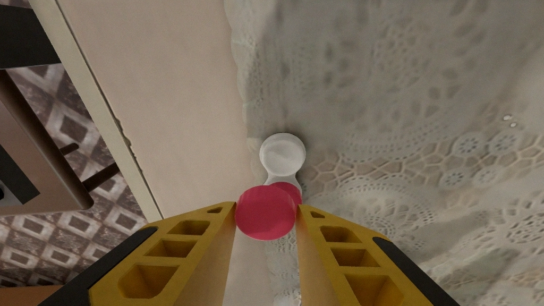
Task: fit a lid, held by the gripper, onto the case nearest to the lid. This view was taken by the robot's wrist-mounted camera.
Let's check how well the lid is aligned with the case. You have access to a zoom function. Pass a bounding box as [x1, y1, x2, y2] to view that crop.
[200, 120, 360, 280]
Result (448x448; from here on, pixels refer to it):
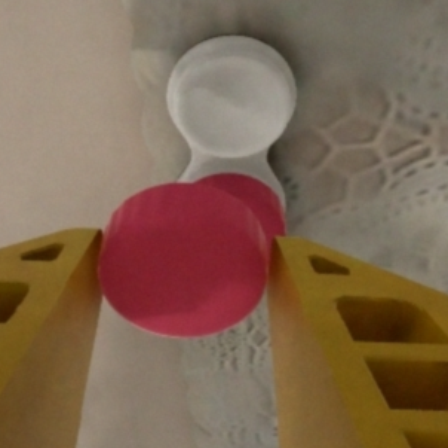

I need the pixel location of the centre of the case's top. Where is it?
[232, 110]

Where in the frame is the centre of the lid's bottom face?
[184, 246]

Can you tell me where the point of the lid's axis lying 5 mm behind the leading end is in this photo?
[183, 268]

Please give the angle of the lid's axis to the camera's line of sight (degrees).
43°

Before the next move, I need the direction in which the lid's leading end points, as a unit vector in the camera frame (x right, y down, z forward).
[0.02, -0.47, 0.88]

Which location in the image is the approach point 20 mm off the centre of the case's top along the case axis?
[235, 163]

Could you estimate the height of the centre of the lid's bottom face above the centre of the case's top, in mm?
35 mm

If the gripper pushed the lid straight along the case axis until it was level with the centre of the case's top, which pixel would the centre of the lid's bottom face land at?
[190, 138]

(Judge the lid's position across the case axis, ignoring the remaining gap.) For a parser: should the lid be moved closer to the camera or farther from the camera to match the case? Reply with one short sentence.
It should be moved closer to the camera.

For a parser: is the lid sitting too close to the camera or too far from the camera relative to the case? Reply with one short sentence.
It is too far from the camera.
